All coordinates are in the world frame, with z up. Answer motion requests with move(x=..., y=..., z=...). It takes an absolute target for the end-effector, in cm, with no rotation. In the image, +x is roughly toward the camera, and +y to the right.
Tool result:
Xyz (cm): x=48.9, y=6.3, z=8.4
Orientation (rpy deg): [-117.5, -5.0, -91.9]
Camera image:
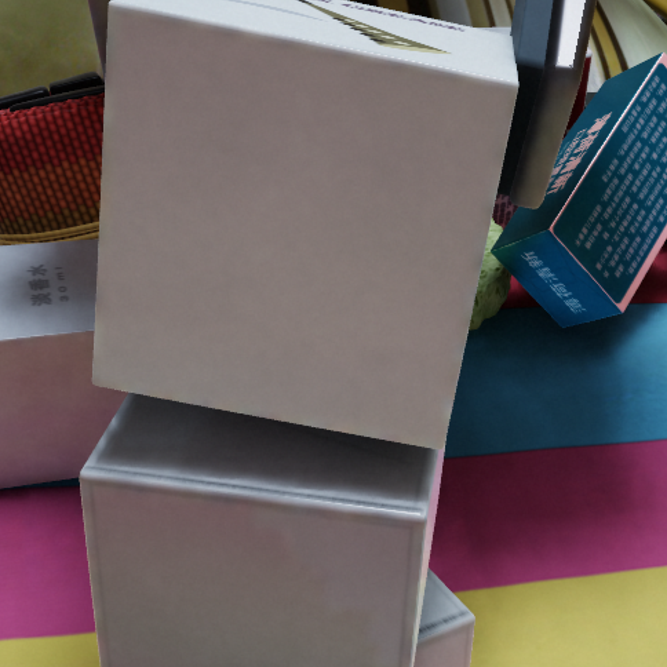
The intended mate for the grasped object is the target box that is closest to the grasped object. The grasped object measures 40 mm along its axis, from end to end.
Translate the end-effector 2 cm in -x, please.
move(x=46.9, y=6.3, z=8.4)
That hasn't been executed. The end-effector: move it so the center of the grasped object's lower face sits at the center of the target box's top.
move(x=49.0, y=6.3, z=7.9)
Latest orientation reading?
[-117.5, -5.0, -91.9]
